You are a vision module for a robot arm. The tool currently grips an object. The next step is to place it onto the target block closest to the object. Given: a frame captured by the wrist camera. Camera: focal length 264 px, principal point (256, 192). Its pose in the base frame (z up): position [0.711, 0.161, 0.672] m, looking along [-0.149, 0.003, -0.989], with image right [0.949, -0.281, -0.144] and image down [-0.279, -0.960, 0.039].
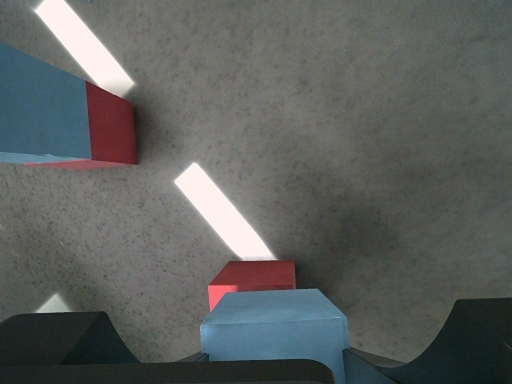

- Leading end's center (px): (273, 339)
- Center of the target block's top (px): (251, 327)
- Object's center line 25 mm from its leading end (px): (274, 357)
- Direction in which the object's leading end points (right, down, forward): [0.03, 0.16, 0.99]
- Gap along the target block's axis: 13.4 mm
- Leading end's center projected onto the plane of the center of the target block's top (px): (274, 328)
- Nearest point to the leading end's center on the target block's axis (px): (248, 338)
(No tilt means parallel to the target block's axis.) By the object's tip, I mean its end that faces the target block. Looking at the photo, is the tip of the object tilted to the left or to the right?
To the left.
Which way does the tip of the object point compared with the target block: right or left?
Left
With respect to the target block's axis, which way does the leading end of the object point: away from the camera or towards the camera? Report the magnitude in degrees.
Away, 12°
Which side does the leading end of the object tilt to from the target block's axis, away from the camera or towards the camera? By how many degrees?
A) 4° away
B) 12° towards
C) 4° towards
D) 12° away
D
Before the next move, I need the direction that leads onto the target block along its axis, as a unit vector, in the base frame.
[0.00, 0.00, -1.00]
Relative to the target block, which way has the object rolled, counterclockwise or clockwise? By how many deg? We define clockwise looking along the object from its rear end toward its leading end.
0°
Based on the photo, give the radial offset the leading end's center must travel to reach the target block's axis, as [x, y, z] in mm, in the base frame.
[-15.6, 3.5, 0.0]
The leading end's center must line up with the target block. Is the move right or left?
Left
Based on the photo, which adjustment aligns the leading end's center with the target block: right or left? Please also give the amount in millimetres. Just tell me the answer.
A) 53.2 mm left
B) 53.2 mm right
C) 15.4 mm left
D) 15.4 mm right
C
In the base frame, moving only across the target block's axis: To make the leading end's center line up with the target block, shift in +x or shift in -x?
-x
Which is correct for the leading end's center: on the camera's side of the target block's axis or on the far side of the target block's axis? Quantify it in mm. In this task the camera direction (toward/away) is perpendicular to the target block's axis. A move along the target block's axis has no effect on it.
Camera's side, 4.3 mm
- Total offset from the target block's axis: 16.0 mm
